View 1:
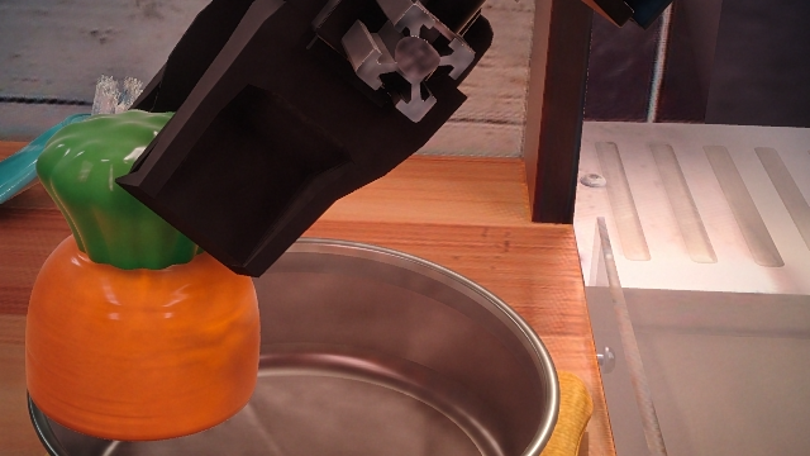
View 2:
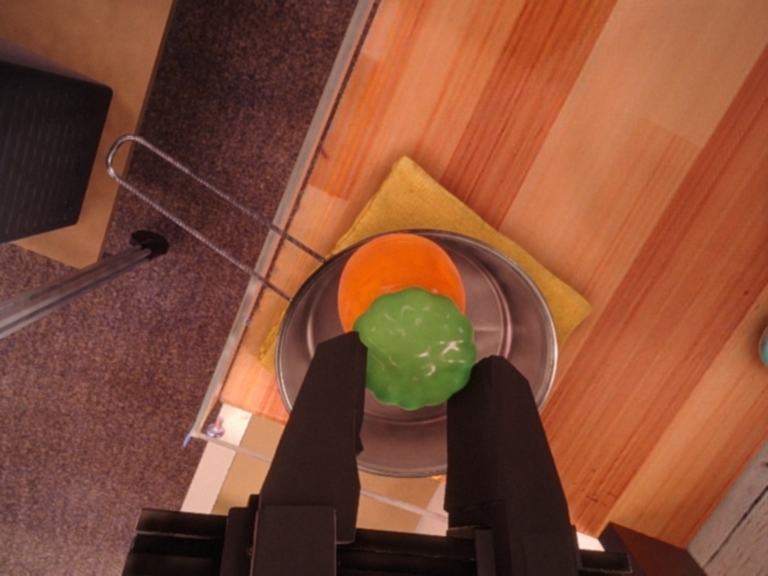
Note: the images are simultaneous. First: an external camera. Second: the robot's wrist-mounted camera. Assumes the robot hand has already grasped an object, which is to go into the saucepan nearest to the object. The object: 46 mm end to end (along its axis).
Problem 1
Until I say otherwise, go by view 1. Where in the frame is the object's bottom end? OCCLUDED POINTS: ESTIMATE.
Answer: [143, 380]
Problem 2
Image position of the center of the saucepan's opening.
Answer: [299, 364]
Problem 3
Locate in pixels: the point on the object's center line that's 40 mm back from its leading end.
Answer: [150, 157]
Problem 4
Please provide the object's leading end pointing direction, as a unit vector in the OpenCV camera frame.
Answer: [-0.11, 0.90, 0.41]
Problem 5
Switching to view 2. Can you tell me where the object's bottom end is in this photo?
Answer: [399, 291]
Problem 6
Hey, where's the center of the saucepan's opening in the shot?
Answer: [417, 366]
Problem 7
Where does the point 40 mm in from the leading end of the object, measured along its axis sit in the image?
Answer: [413, 356]
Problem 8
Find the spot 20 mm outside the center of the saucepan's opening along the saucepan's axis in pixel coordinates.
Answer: [424, 395]
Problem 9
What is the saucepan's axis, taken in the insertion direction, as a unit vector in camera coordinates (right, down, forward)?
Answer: [-0.04, -0.29, 0.96]
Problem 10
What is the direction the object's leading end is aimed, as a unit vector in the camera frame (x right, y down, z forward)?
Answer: [-0.05, -0.37, 0.93]
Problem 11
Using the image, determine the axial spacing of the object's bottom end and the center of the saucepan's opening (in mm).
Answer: 8 mm
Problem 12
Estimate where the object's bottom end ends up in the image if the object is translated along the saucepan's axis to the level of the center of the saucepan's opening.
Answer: [397, 284]
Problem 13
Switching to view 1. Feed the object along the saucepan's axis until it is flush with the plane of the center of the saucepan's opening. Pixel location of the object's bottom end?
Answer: [146, 419]
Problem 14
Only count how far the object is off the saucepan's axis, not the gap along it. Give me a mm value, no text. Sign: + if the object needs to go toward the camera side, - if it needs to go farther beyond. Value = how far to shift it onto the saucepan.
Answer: -14
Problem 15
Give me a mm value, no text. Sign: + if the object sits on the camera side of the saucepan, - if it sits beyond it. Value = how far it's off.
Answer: 14
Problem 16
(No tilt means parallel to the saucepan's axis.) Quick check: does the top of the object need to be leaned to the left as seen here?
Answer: Yes.
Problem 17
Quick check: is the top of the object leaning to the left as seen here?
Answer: No.
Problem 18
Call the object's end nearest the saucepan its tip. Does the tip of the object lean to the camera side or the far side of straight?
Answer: It leans to the camera side, by 2.0°.
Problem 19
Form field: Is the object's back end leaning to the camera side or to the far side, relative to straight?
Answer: The back end leans 2.0° to the far side.
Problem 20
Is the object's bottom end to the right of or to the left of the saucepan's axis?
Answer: left
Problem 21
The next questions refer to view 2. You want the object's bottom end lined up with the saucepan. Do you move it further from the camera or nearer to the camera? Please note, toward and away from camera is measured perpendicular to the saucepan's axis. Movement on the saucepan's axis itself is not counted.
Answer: further
